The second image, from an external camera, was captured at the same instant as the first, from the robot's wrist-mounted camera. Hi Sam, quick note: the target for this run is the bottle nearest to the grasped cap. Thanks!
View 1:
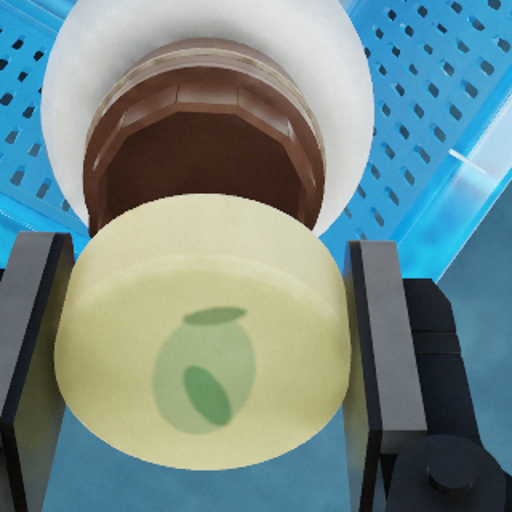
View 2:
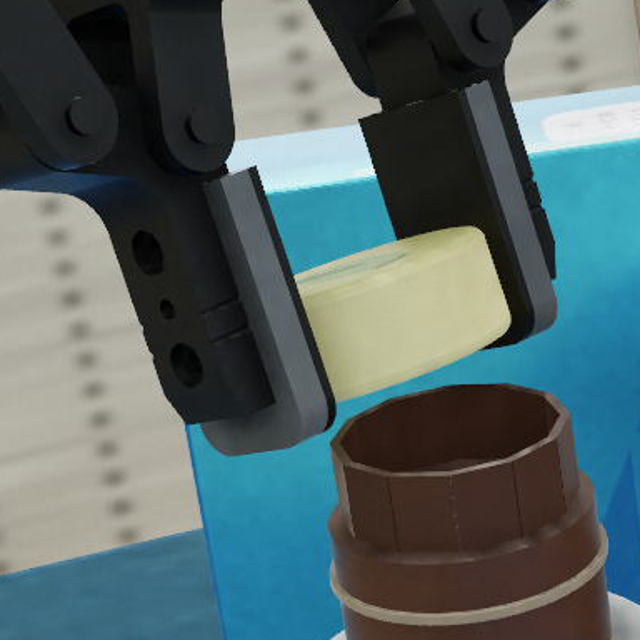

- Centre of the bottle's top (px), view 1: (201, 212)
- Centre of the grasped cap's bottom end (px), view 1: (208, 300)
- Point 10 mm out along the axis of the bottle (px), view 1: (199, 238)
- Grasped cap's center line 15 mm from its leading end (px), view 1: (203, 375)
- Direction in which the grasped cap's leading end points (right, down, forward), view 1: [-0.04, -0.58, 0.81]
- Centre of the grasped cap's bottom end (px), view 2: (381, 370)
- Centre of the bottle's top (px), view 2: (449, 428)
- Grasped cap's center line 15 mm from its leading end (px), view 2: (348, 270)
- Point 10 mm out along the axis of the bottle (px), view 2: (439, 362)
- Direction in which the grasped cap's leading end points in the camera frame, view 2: [0.32, 0.94, 0.11]
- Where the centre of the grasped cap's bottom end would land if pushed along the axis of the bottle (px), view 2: (389, 418)
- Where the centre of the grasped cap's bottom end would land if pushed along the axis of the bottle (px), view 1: (209, 278)
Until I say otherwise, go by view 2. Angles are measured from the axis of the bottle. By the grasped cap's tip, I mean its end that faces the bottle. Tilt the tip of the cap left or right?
Left
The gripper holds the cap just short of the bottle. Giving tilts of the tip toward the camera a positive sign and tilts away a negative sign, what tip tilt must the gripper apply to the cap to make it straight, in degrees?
-12°
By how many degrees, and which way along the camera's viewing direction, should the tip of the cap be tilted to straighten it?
12° away from the camera
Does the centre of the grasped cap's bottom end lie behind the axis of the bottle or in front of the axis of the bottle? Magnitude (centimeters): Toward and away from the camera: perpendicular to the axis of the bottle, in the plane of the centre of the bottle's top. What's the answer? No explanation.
Behind, 0.7 cm
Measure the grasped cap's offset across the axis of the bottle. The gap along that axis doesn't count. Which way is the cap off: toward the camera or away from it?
Away from the camera, 7 mm.
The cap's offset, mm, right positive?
-8 mm
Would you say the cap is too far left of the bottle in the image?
Yes
